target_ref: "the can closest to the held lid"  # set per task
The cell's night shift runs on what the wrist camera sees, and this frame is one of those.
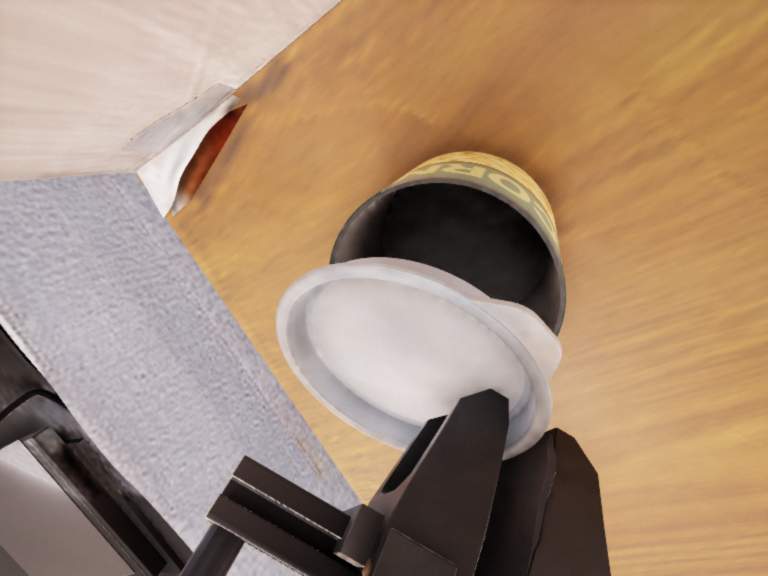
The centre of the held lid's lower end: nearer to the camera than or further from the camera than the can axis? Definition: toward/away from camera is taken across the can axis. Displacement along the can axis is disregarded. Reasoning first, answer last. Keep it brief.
Leading end at (412, 353), can at (438, 297)
Gap along the axis ≈ 17.6 mm
Pushed straight in, it lands at (426, 321)
Its miss has a component of 26.3 px further from the camera
Scale that way ≈ 3.19 px/mm
Offset = 26.3 / 3.19 = 8.2 mm
So: Further
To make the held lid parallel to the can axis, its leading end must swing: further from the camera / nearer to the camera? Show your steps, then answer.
If it were straight, the held lid would be seen about 34° from end-on
It's seen about 53° from end-on
Its back end leans 53 - 34 = 19° further from the camera, so its leading end points nearer to the camera
So: Further
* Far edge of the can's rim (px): (400, 381)
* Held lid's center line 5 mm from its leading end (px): (405, 369)
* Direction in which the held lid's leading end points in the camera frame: [0.38, -0.63, 0.67]
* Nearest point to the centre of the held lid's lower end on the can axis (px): (424, 327)
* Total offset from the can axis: 8.2 mm
